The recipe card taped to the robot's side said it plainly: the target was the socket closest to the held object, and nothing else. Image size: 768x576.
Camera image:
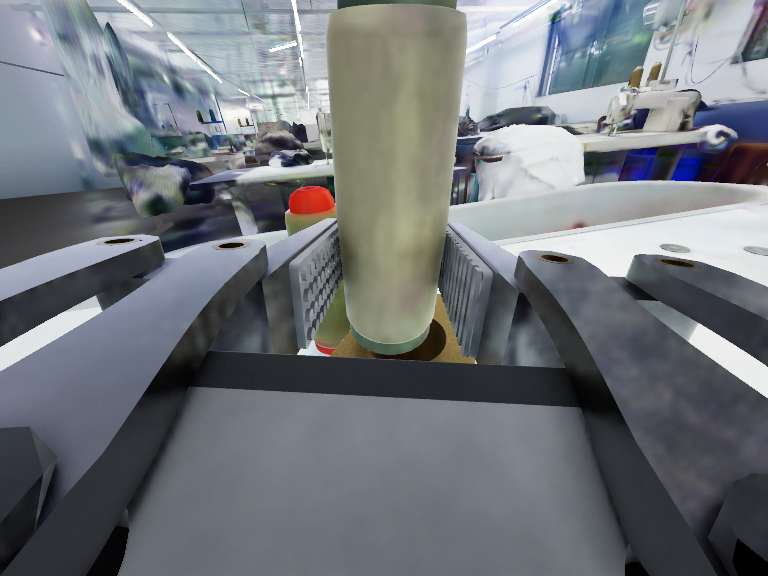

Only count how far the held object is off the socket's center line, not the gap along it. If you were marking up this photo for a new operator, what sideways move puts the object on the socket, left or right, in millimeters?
Right, 6.9 mm
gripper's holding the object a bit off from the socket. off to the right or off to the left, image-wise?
to the left
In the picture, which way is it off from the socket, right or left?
left
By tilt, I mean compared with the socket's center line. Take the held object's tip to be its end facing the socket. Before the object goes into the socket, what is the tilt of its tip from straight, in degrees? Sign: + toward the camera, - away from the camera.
-10°
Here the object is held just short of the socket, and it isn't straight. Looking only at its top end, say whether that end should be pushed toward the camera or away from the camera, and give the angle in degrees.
Away from the camera, 10°
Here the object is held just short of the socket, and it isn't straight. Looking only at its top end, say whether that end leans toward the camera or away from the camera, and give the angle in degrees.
Toward the camera, 10°
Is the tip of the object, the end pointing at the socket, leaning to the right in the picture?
No
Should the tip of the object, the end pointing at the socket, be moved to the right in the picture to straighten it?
Yes
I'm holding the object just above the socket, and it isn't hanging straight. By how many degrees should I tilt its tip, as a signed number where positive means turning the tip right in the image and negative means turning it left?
4°
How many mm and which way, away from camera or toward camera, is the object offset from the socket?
2.9 mm toward the camera.
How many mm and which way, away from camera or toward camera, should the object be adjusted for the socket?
2.9 mm away from the camera.
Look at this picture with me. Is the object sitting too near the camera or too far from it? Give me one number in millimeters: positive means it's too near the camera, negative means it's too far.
+2.9 mm
